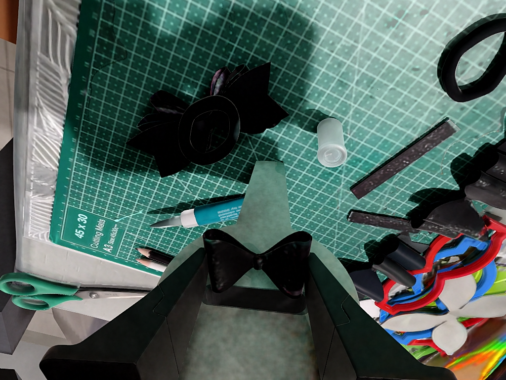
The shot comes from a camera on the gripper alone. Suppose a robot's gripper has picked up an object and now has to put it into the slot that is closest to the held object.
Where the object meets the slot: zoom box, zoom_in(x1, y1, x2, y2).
zoom_in(170, 170, 370, 370)
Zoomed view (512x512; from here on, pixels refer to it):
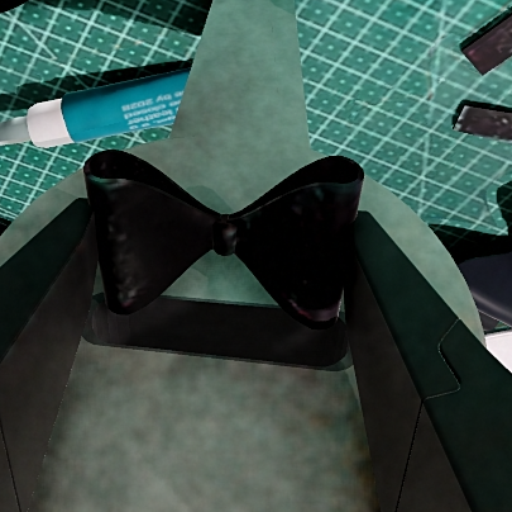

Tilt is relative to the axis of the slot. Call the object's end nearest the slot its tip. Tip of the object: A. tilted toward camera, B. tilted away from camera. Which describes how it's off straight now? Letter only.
A

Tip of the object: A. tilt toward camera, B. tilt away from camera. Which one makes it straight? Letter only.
B

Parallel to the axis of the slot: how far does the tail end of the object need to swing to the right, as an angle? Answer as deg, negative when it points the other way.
0

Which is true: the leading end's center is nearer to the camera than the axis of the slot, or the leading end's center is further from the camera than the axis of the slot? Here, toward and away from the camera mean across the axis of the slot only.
Further
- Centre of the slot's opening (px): x=220, y=329
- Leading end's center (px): x=220, y=307
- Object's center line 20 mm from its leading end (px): x=222, y=227
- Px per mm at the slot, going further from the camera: 4.8
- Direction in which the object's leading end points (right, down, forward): [-0.01, 0.86, 0.51]
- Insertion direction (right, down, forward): [-0.01, 0.73, 0.68]
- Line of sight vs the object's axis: 44 degrees
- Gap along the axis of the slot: 1.3 mm
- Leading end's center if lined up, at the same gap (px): x=220, y=326
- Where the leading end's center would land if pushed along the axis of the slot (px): x=220, y=311
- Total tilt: 12 degrees
